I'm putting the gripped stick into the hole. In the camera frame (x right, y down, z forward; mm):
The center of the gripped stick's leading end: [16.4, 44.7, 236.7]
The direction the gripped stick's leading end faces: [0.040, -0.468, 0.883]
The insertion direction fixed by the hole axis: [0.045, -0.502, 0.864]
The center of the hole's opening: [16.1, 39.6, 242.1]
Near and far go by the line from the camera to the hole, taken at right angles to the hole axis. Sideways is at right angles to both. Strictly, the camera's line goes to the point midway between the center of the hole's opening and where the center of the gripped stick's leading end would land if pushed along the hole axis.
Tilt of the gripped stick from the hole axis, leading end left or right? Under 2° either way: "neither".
neither

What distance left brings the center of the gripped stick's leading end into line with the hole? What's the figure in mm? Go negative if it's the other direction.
+0.6

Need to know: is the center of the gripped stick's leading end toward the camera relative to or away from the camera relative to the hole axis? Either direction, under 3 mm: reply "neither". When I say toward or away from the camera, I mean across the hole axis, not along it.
neither

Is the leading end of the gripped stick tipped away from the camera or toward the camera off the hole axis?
Away
